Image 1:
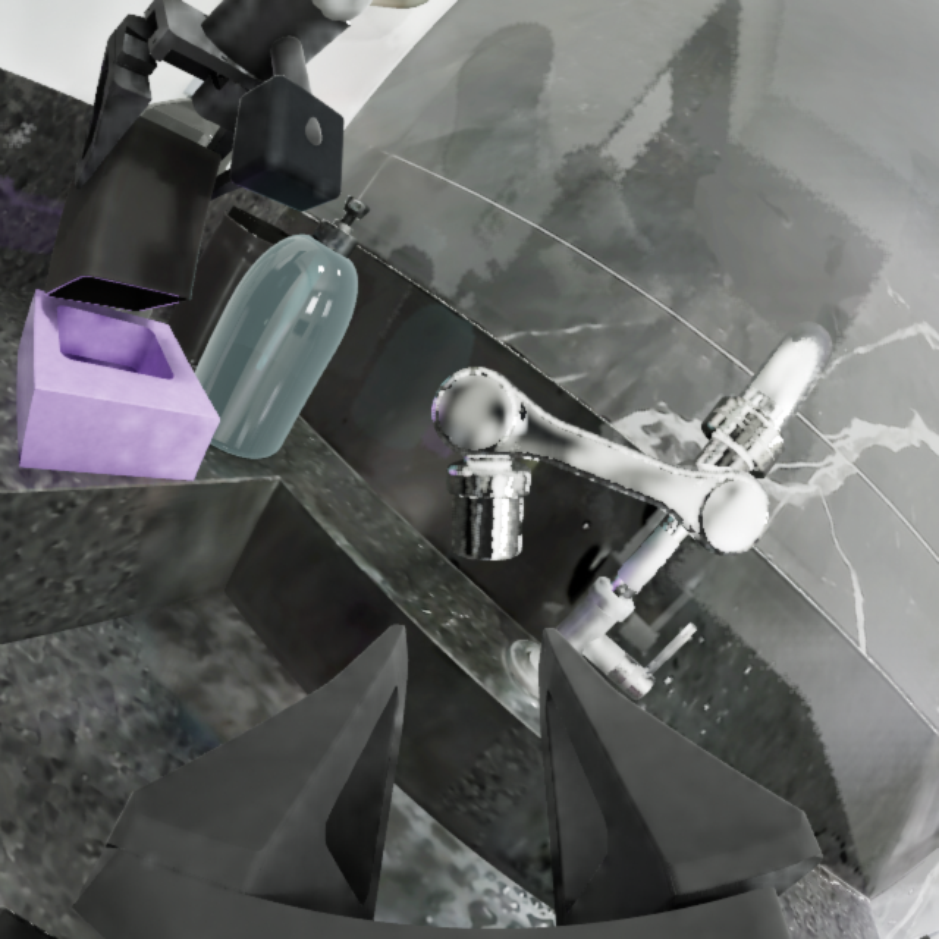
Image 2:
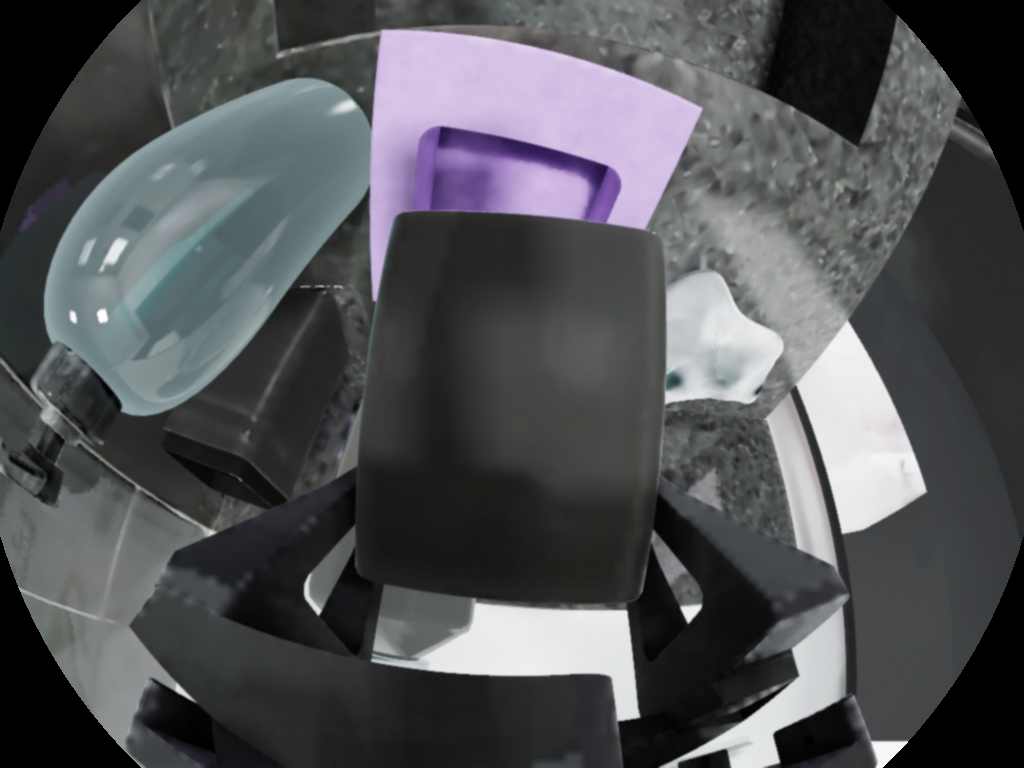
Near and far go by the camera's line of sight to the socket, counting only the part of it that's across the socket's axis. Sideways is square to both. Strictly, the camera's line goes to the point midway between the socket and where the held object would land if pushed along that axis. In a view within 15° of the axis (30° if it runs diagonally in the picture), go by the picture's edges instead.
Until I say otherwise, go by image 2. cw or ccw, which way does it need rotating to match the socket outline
cw
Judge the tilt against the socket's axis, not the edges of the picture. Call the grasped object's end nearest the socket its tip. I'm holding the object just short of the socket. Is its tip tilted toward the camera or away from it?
Toward the camera.
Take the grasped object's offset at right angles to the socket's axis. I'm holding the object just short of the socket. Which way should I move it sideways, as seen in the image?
Left.
